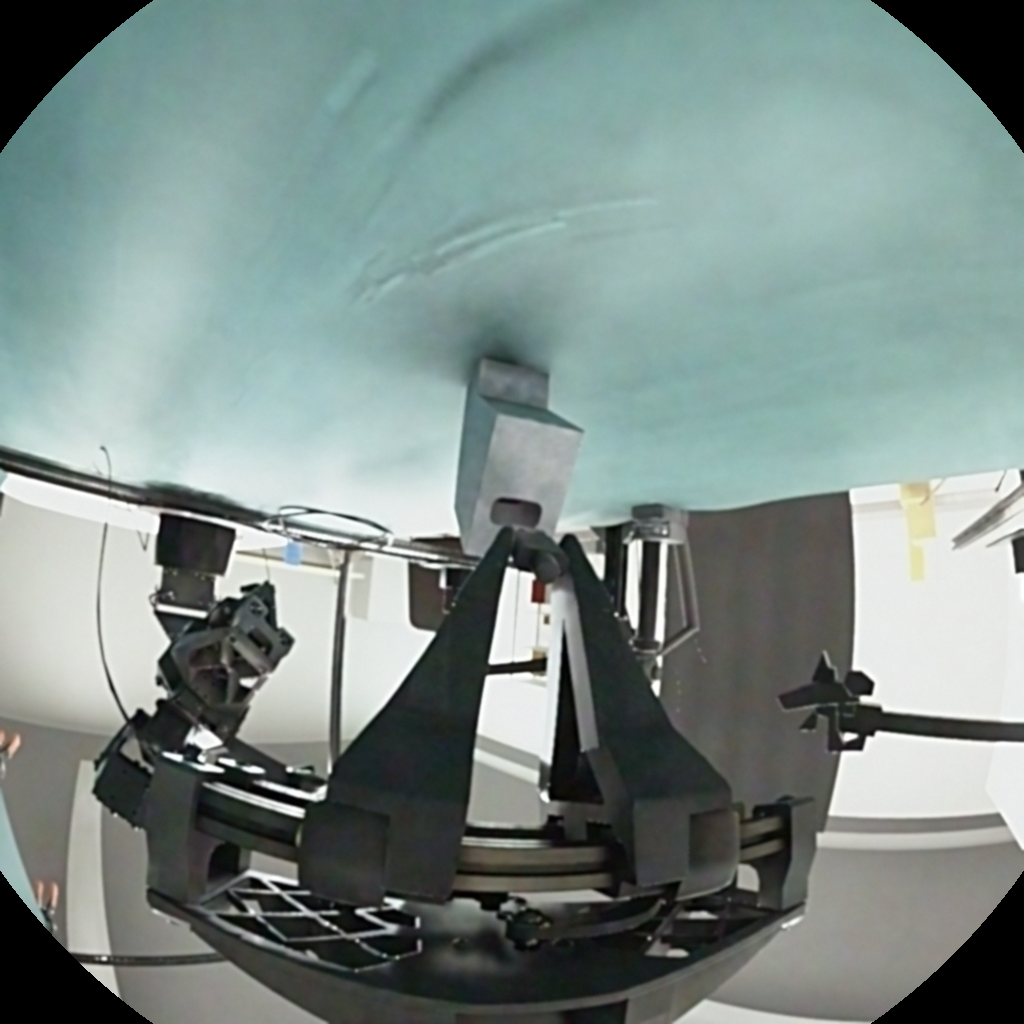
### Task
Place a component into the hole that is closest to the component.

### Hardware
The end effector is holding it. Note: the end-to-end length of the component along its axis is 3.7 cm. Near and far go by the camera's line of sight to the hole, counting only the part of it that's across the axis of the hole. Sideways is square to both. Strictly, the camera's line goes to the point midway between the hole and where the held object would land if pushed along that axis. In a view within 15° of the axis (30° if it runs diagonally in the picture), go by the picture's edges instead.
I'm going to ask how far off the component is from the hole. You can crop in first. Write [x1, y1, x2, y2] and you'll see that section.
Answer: [420, 460, 620, 660]
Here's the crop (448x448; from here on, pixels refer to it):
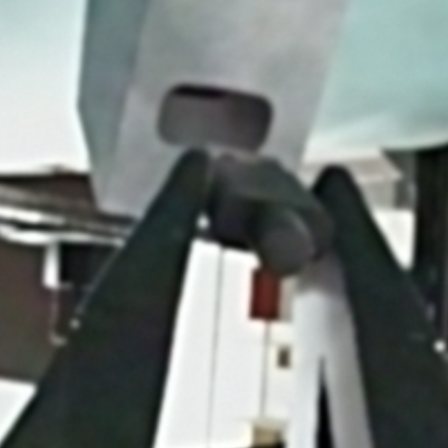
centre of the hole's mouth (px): [215, 119]
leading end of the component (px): [236, 164]
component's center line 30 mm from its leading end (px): [273, 232]
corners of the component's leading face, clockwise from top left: [200, 141], [280, 157], [272, 186], [193, 171]
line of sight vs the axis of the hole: 27°
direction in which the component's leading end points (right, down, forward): [-0.11, -0.21, 0.97]
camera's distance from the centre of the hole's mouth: 14.0 cm
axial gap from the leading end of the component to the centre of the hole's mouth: 0.0038 m
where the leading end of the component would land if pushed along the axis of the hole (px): [230, 153]
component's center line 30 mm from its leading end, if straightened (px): [299, 274]
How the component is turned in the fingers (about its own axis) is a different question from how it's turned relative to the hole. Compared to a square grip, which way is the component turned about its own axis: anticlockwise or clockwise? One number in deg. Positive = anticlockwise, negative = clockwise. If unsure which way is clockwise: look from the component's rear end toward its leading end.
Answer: -1
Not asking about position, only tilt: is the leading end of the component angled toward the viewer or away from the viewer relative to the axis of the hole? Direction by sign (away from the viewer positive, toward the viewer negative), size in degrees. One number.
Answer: +13
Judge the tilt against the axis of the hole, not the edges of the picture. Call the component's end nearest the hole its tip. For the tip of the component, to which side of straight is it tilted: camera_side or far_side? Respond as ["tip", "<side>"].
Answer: ["tip", "far_side"]
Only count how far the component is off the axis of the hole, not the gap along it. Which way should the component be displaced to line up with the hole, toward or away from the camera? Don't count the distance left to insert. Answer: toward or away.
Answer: toward
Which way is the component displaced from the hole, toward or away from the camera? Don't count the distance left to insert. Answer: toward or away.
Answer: away
